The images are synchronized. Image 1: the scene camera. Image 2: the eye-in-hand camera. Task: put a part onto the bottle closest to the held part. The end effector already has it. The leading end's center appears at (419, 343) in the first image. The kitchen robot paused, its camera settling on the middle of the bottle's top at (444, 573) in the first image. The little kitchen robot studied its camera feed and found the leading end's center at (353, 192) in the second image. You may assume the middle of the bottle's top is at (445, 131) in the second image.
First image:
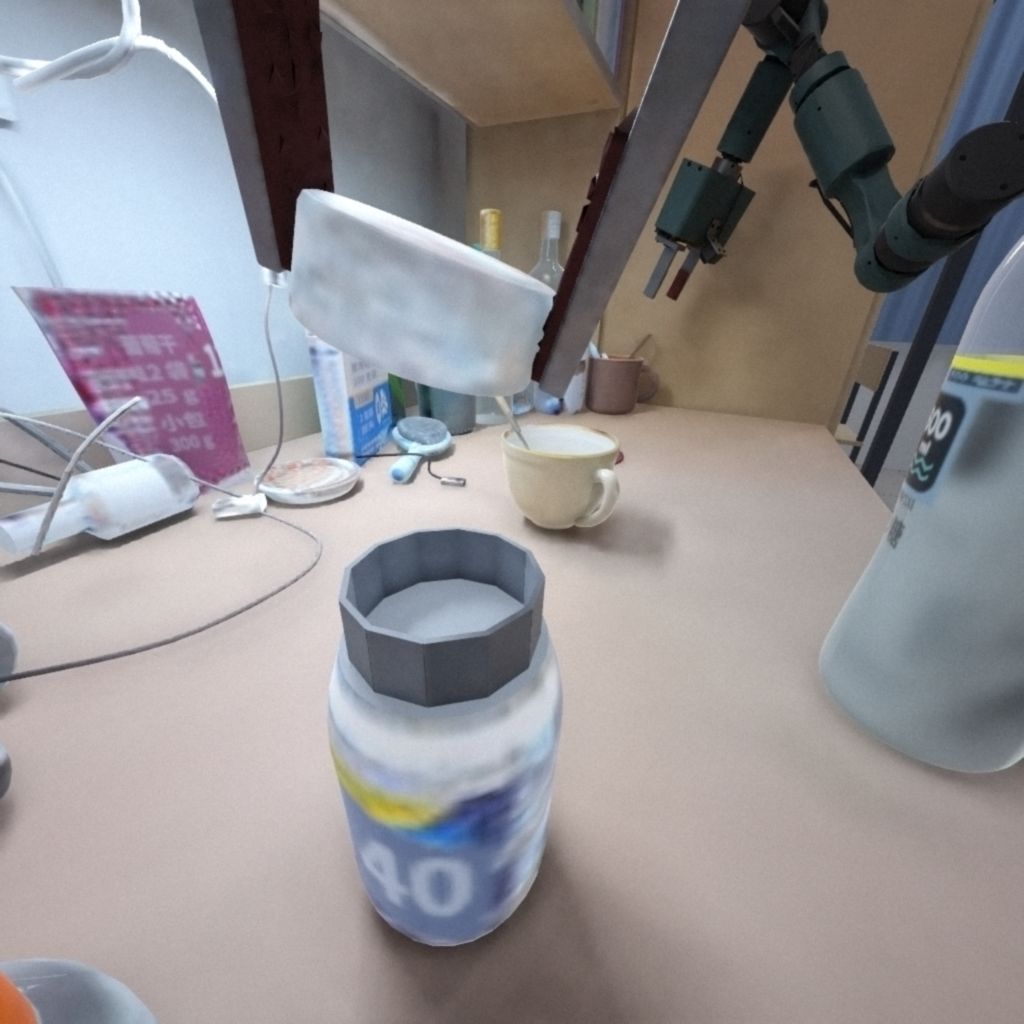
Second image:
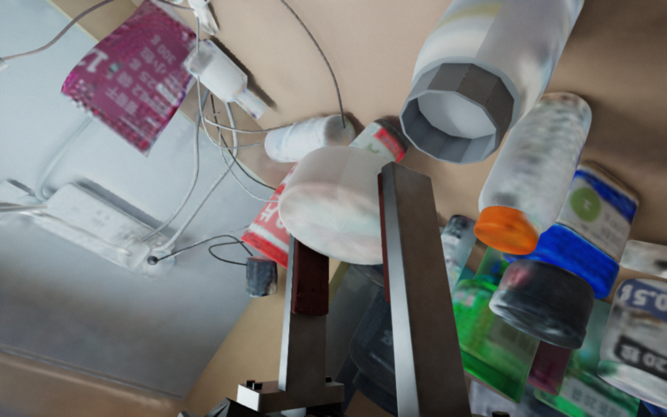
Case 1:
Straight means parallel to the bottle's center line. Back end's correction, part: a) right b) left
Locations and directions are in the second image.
b

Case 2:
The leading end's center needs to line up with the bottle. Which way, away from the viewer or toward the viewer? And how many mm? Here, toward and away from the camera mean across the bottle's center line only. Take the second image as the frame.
Toward, 1.8 mm

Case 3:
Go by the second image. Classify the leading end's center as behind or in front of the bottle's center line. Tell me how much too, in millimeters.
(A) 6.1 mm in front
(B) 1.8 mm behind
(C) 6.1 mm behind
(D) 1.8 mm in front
B

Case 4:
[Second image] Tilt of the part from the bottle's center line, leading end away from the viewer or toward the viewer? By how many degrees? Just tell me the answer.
Away, 17 degrees

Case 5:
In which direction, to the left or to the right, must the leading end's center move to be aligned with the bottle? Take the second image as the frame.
Right

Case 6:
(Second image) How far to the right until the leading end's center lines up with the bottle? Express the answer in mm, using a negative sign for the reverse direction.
+20.5
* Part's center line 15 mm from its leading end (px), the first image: (437, 270)
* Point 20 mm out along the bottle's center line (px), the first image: (441, 491)
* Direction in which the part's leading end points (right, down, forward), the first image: [-0.36, 0.78, 0.51]
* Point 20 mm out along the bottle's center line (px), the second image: (426, 165)
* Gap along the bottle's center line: 47.1 mm
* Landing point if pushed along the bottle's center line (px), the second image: (404, 112)
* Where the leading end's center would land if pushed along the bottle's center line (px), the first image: (429, 531)
